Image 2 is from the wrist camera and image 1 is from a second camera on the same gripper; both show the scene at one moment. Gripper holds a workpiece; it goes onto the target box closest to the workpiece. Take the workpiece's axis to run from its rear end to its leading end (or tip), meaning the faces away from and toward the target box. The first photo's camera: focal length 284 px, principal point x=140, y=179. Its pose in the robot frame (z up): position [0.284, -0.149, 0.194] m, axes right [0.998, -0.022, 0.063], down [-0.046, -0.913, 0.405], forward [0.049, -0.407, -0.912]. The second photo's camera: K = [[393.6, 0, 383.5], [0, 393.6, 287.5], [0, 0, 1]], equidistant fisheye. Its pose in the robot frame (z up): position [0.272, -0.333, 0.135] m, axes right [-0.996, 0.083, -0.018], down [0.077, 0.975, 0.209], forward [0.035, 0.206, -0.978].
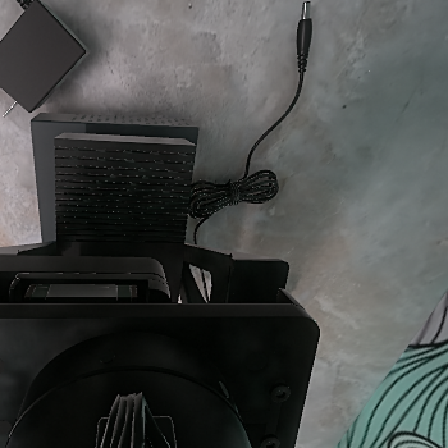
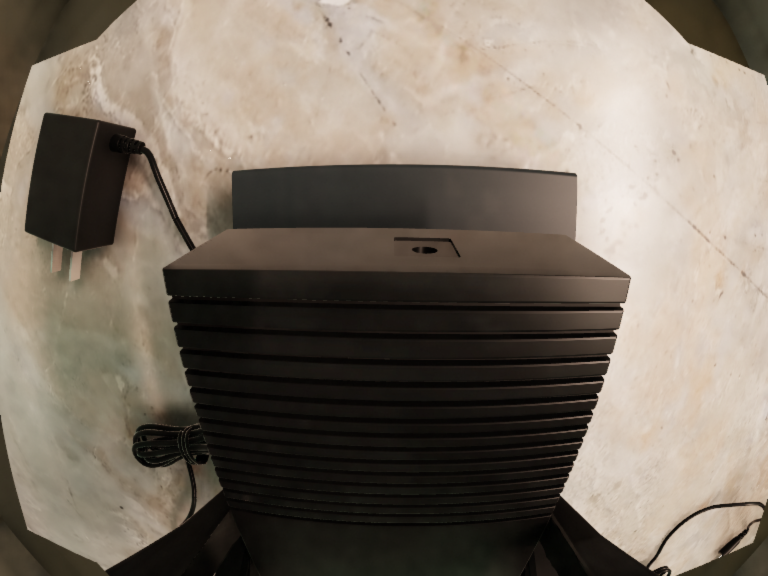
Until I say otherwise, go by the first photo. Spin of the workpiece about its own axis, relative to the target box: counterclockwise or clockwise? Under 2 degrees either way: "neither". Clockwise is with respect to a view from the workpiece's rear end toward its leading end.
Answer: neither

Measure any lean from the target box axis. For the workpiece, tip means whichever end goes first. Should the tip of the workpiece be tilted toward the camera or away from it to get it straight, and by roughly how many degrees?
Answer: Toward the camera, 9°

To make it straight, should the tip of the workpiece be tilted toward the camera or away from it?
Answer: The tip should be tilted 9° toward the camera.

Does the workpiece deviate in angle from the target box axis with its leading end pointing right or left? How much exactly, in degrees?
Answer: 1 degree left

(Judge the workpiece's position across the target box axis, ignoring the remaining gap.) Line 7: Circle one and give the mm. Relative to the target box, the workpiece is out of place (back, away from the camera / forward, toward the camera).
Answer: Forward, toward the camera, 6.0 mm

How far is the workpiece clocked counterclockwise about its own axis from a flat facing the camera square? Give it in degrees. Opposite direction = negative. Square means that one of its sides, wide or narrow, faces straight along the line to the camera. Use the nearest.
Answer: -3
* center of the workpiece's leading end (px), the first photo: x=119, y=248
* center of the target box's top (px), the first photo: x=114, y=235
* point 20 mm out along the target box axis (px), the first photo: x=113, y=254
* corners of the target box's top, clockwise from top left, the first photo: x=29, y=119, x=200, y=127, x=172, y=316, x=48, y=317
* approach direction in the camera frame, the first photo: [-0.06, -0.40, 0.91]
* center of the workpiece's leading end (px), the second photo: x=390, y=486
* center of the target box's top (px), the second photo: x=404, y=426
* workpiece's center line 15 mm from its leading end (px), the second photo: x=390, y=529
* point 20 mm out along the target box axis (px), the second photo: x=406, y=464
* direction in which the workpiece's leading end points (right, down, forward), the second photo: [0.03, -0.36, 0.93]
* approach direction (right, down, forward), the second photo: [0.02, -0.21, 0.98]
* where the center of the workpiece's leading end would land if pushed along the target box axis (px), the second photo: x=391, y=441
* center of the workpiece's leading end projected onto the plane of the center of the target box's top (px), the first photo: x=120, y=228

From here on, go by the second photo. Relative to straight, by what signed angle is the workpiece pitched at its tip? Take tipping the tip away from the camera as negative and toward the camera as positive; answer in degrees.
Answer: +9°
